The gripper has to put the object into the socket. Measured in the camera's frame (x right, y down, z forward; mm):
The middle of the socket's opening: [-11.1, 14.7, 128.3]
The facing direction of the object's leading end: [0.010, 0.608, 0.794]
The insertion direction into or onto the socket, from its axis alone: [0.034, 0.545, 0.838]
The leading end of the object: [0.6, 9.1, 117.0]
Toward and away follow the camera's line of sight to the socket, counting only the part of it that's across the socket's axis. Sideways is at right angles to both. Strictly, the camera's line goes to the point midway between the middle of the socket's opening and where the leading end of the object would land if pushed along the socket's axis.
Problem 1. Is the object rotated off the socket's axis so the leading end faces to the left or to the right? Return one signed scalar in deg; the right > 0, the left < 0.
-2
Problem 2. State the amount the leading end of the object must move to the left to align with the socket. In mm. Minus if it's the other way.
12
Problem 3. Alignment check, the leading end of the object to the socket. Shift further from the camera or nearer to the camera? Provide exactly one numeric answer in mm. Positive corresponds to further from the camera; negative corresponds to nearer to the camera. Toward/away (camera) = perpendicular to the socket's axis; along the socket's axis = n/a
3
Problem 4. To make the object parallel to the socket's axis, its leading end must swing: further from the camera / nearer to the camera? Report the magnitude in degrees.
further, 4°
